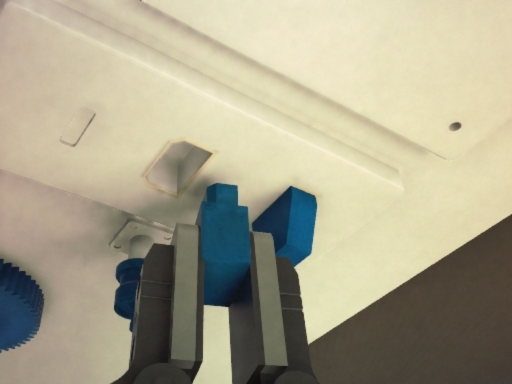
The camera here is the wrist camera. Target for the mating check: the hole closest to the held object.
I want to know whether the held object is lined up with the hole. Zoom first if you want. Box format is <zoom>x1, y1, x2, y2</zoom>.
<zoom>80, 90, 290, 300</zoom>
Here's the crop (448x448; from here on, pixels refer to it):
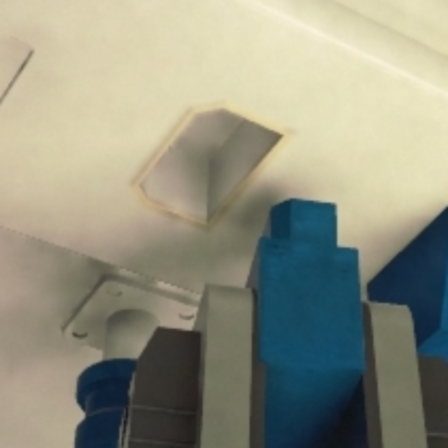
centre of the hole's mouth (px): (205, 167)
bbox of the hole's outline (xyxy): [140, 111, 280, 224]
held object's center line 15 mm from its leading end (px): (292, 337)
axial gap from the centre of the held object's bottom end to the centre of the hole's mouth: 7 mm
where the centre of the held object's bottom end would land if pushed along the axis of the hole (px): (290, 202)

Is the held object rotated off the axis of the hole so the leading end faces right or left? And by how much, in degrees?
right, 1°

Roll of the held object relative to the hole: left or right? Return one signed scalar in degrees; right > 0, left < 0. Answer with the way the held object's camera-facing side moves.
-19

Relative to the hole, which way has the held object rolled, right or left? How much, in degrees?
left, 19°

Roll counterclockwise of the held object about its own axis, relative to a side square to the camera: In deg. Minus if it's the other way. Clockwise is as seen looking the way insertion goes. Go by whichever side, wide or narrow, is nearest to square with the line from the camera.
-13

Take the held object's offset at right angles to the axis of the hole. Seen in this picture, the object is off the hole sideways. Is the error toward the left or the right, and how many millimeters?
Toward the right, 11 mm

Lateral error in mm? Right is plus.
11 mm

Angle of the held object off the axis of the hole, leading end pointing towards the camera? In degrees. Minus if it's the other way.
0

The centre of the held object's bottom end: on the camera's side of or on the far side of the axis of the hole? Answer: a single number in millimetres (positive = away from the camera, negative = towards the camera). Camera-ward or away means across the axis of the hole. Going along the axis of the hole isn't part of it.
7

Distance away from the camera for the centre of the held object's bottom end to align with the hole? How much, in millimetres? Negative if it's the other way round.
-7
